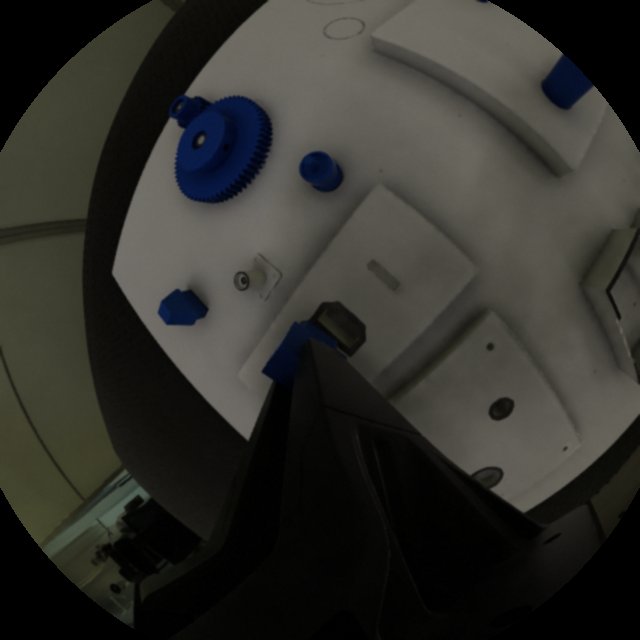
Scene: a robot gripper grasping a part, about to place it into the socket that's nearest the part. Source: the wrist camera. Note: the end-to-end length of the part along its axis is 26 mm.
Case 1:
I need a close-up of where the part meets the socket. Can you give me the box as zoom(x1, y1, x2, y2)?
zoom(260, 280, 380, 400)
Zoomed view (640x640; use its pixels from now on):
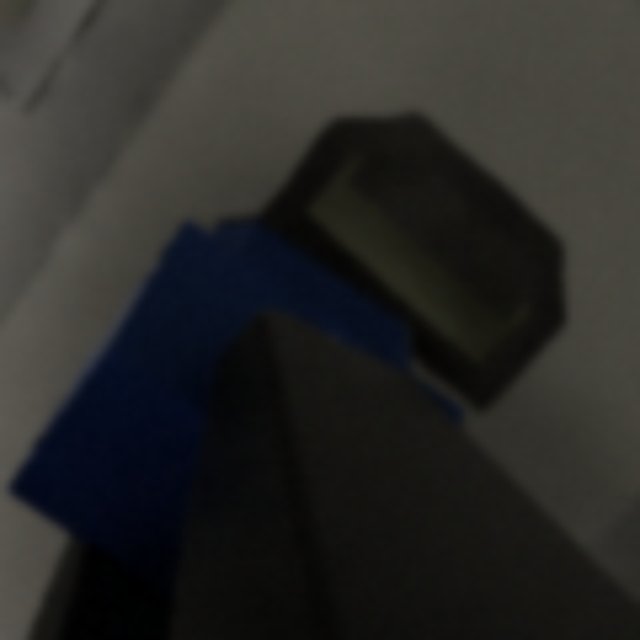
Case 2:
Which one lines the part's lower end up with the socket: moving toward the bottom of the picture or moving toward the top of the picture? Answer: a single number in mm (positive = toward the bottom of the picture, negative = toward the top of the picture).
-1.4
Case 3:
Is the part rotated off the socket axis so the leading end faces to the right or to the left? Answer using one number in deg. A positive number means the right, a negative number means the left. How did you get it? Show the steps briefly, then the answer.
Leading end at (303, 305)
10 mm back along its center line: (276, 377)
If it were straight, that would be at (250, 354)
The difference has a component of 24.8 px to the right
At about 14.76 px/mm, that's 24.8 / 14.76 = 1.7 mm
Its rear end leans asin(1.7 / 10) = 10° that way, so its leading end points to the left
Answer: -10
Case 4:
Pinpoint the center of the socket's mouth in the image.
(428, 248)
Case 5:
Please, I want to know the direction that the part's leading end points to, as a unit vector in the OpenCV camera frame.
[0.16, -0.40, 0.90]
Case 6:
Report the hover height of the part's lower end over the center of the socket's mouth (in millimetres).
11.9 mm
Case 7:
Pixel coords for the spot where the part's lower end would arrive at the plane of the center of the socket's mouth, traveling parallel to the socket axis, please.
(354, 258)
